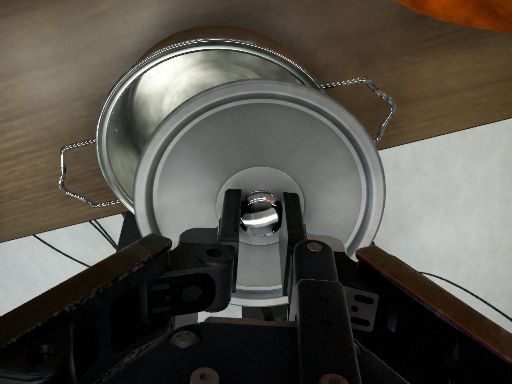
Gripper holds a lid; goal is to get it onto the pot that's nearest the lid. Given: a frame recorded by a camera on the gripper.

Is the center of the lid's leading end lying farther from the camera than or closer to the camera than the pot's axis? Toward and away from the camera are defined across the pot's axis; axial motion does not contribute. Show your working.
Leading end at [261, 196], pot at [220, 157]
Gap along the axis ≈ 16.2 mm
Pushed straight on, it lands at [259, 172]
Its miss has a component of 15.8 px farther from the camera
Scale that way ≈ 1.99 px/mm
Offset = 15.8 / 1.99 = 7.9 mm
Answer: farther

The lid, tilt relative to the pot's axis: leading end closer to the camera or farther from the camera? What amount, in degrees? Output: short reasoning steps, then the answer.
Leading end at [261, 196]
10 mm back along its center line: [262, 207]
If it were straight, that would be at [262, 212]
The difference has a component of 4.5 px closer to the camera
At about 2.04 px/mm, that's 4.5 / 2.04 = 2.2 mm
Its back end leans asin(2.2 / 10) = 13° that way, so its leading end points farther from the camera
Answer: farther, 13 deg

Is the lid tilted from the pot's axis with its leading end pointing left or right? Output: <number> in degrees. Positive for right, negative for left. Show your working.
Leading end at [261, 196]
10 mm back along its center line: [262, 207]
If it were straight, that would be at [262, 212]
The difference has a component of 0.2 px left
At about 2.65 px/mm, that's 0.2 / 2.65 = 0.1 mm
Its back end leans asin(0.1 / 10) = 1° that way, so its leading end points right
Answer: 1

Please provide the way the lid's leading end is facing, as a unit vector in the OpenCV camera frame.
[-0.03, -0.42, 0.91]

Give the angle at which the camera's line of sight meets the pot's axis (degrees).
34 deg

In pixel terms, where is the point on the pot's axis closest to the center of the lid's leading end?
[219, 180]
